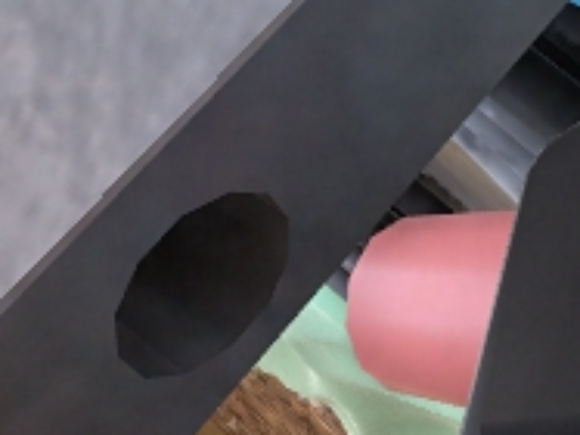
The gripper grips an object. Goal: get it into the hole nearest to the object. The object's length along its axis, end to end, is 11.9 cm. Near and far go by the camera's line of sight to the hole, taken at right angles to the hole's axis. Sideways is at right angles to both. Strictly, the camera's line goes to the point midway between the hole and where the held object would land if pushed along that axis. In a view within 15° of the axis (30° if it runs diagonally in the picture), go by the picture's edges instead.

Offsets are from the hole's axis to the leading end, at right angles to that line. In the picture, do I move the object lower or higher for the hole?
Move it lower in the picture.
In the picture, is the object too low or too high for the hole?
It's too high in the picture.
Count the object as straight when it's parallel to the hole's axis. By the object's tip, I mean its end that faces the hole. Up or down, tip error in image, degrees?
Down 19°
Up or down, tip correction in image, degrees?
Up 19°
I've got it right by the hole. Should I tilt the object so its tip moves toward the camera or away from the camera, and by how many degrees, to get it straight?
Tip toward the camera, 22°
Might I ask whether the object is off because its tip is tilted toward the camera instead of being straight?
No
